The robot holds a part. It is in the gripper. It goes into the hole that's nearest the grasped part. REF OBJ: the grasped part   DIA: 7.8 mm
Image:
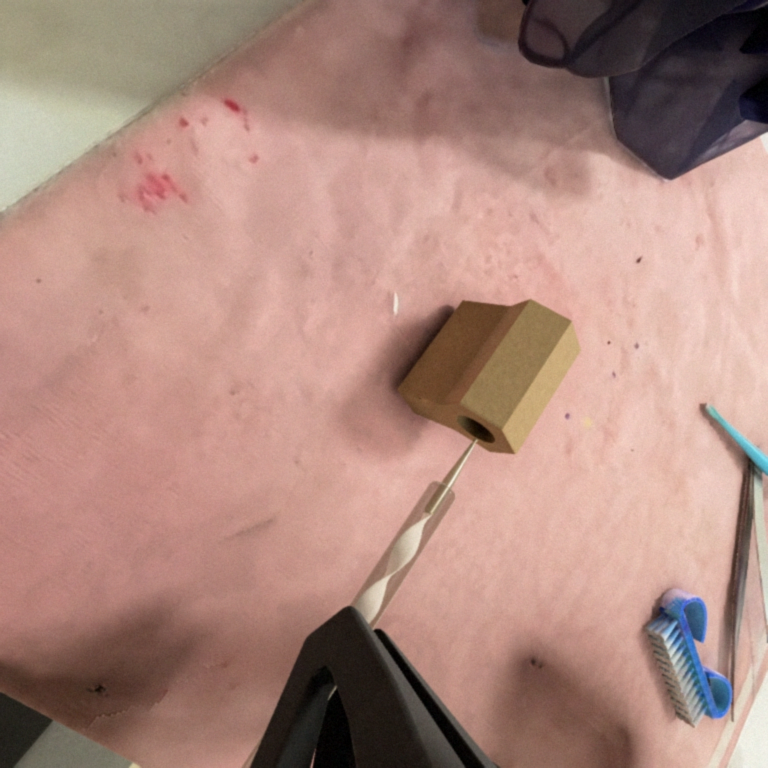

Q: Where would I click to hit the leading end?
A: [476, 438]
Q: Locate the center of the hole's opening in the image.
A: [475, 429]
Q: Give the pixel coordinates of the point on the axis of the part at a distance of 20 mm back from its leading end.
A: [437, 498]
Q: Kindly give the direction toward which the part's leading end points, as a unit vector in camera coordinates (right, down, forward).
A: [0.57, -0.74, 0.36]
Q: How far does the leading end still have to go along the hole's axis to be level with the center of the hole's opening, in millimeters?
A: 5 mm
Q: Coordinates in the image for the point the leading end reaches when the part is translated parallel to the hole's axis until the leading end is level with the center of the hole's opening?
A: [486, 424]
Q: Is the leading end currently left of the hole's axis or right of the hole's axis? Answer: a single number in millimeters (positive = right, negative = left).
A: 2
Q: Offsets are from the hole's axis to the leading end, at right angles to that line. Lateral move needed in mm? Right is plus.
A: -2 mm
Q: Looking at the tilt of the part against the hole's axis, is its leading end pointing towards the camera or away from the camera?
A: away
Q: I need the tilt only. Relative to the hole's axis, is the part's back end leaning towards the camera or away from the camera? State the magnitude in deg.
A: 4.2° towards
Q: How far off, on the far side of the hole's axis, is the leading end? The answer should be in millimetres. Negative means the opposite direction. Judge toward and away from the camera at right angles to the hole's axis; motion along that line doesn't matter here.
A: -9
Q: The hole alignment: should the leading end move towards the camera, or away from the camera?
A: away
